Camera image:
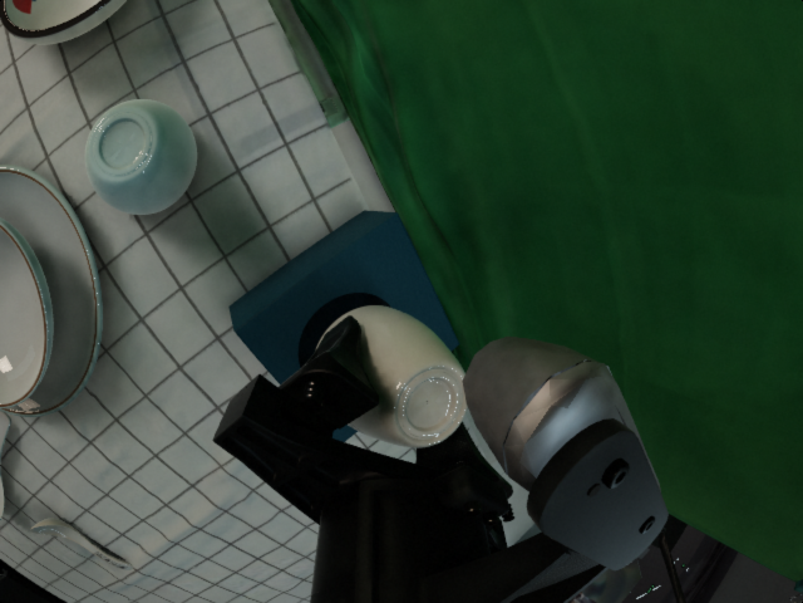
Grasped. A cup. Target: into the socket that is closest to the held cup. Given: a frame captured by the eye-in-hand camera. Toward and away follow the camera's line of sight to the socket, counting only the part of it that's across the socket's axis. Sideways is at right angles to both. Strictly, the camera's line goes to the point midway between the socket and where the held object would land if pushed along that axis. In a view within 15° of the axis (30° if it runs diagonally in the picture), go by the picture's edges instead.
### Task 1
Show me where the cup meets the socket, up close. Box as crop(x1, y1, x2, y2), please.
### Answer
crop(250, 250, 530, 530)
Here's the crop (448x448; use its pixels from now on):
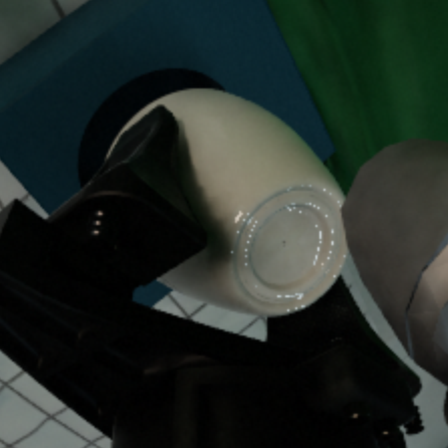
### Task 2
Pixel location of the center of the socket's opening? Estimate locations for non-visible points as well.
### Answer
(164, 155)
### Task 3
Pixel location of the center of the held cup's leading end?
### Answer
(193, 182)
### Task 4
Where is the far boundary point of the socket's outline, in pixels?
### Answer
(216, 202)
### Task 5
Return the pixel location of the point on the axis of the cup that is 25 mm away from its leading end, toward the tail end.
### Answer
(219, 200)
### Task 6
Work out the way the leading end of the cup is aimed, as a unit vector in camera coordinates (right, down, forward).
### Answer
[-0.44, -0.09, 0.89]
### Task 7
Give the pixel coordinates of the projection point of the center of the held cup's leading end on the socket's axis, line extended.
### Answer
(189, 177)
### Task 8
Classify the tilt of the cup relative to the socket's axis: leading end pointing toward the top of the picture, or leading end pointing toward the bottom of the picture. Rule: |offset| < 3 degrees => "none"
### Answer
Down
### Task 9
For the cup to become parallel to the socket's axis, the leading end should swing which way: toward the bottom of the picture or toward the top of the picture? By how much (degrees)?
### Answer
Up, 4 degrees
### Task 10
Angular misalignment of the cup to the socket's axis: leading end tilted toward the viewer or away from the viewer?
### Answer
Away
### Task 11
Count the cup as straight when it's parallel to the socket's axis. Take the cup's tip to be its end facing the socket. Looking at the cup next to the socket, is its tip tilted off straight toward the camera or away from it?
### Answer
Its tip is tilted off away from the camera.
